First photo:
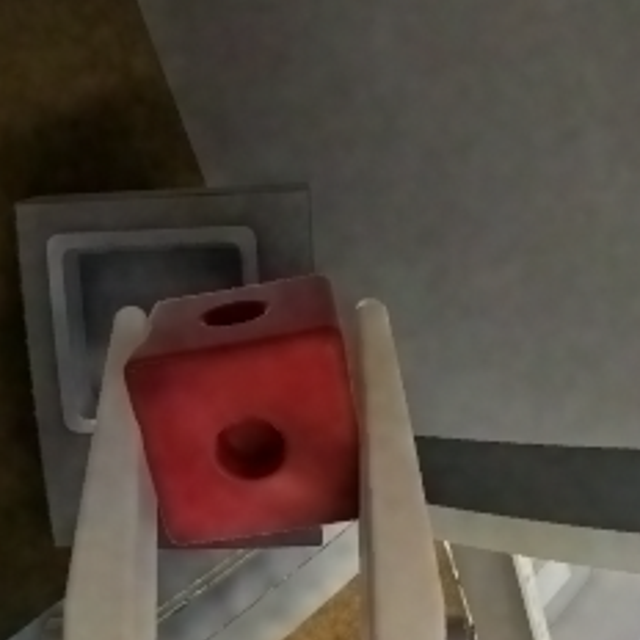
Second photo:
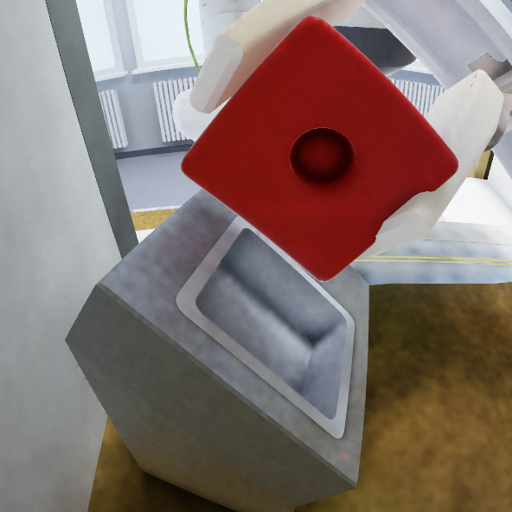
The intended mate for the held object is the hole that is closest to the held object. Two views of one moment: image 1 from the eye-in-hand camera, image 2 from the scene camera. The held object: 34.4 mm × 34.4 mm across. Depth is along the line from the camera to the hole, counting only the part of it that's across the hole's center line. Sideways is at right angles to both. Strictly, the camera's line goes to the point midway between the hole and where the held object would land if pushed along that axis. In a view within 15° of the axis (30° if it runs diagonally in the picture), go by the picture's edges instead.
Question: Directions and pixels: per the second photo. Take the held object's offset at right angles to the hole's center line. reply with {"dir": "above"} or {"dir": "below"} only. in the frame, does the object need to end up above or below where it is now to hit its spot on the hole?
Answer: {"dir": "below"}

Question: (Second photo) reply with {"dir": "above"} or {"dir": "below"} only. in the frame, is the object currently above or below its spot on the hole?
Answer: {"dir": "above"}

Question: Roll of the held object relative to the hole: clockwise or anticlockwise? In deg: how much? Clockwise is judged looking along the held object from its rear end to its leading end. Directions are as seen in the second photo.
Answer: Anticlockwise, 8°

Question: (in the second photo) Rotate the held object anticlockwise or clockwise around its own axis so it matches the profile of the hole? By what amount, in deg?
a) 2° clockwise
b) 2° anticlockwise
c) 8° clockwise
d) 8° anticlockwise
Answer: c

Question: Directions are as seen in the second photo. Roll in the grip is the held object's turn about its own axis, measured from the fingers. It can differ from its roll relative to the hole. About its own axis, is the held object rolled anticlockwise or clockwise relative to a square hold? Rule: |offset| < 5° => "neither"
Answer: Anticlockwise

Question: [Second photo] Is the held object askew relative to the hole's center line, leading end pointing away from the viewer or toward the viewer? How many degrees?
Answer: Toward, 5°
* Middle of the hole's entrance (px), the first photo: [155, 334]
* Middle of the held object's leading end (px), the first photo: [256, 367]
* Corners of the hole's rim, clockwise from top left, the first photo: [60, 248], [240, 241], [250, 416], [77, 419]
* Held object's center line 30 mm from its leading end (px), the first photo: [251, 437]
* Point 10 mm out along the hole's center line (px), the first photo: [147, 346]
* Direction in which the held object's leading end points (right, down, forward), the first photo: [0.04, -0.17, 0.98]
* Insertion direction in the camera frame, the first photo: [0.04, -0.08, 1.00]
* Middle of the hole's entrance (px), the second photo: [287, 312]
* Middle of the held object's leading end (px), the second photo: [259, 199]
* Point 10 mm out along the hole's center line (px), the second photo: [317, 288]
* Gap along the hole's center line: 14.6 mm
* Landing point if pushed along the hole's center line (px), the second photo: [219, 242]
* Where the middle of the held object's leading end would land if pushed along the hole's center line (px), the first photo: [258, 347]
